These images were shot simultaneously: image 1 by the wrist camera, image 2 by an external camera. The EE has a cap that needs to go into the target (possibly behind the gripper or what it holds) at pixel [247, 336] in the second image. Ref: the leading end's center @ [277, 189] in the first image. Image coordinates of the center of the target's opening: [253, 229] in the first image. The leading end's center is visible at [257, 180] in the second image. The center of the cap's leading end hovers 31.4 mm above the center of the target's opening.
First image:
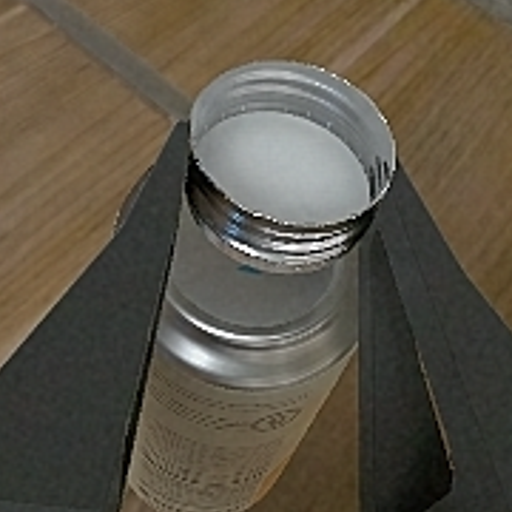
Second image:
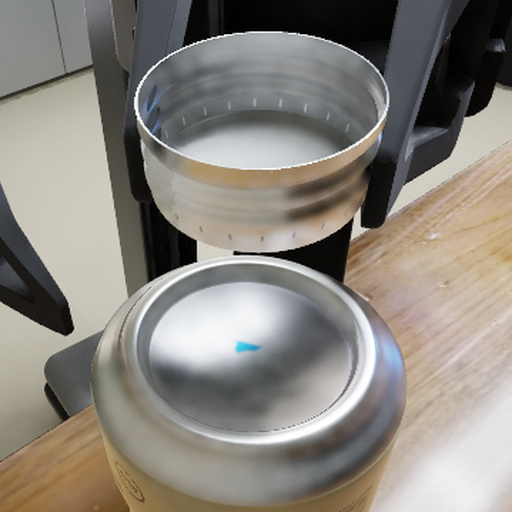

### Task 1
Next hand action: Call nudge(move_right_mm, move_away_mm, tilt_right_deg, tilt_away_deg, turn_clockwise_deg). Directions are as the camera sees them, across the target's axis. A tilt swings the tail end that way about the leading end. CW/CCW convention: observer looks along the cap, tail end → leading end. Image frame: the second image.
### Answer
nudge(-0.3, -8.4, 1, 4, 0)
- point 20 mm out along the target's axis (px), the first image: [265, 183]
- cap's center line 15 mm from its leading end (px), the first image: [291, 140]
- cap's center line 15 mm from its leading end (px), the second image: [259, 103]
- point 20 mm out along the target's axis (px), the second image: [251, 261]
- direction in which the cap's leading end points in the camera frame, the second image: [0.06, 0.63, 0.77]
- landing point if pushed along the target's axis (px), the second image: [250, 307]
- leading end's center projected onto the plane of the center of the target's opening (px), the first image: [255, 263]
